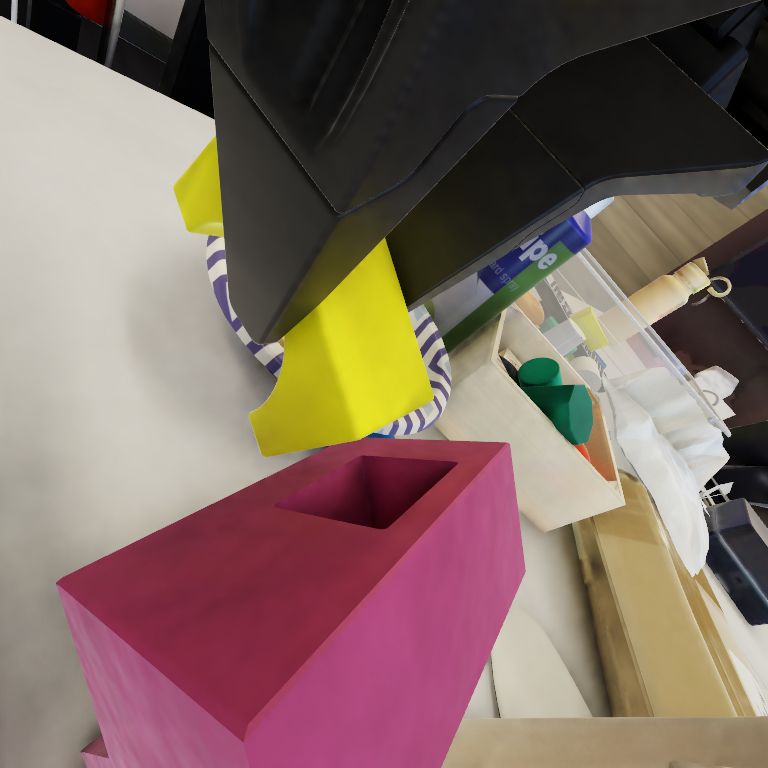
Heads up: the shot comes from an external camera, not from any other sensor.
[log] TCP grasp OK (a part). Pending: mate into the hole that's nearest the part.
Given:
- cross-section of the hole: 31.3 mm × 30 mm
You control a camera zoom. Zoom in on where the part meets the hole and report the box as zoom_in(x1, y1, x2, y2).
zoom_in(110, 190, 520, 600)
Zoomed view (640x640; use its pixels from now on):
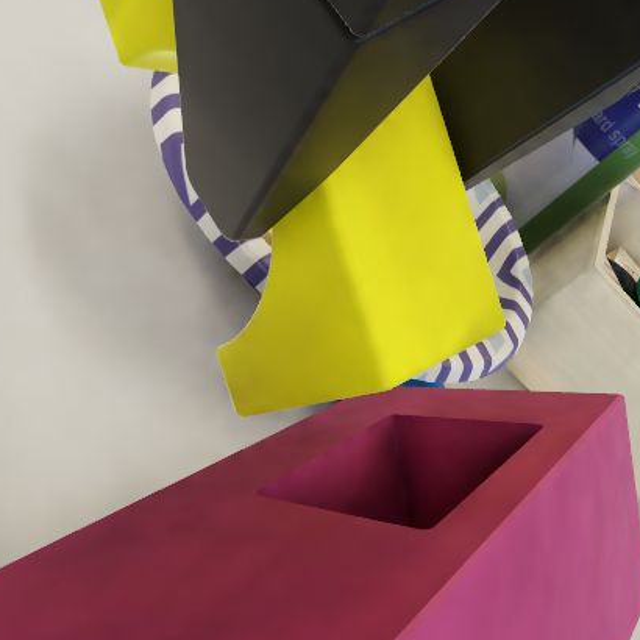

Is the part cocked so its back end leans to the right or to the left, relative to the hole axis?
Left

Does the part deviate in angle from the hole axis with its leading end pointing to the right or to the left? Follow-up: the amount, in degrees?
Right, 8°

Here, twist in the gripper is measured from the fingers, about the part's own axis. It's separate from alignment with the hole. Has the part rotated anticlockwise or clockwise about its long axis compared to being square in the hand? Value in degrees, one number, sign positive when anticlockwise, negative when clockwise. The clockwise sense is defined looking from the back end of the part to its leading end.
1

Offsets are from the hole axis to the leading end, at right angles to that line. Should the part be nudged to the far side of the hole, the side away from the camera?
No

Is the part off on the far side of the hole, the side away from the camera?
Yes

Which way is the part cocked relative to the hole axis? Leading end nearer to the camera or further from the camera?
Nearer

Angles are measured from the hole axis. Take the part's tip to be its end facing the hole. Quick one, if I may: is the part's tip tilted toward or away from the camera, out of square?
Toward

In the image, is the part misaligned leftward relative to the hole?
Yes

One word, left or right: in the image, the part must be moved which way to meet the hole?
right
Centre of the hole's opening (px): (405, 457)
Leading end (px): (378, 372)
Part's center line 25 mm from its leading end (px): (325, 203)
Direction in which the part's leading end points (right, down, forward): [0.30, 0.95, 0.03]
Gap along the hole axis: 12.8 mm
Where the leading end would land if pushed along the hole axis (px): (394, 457)
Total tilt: 10°
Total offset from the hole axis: 1.9 mm
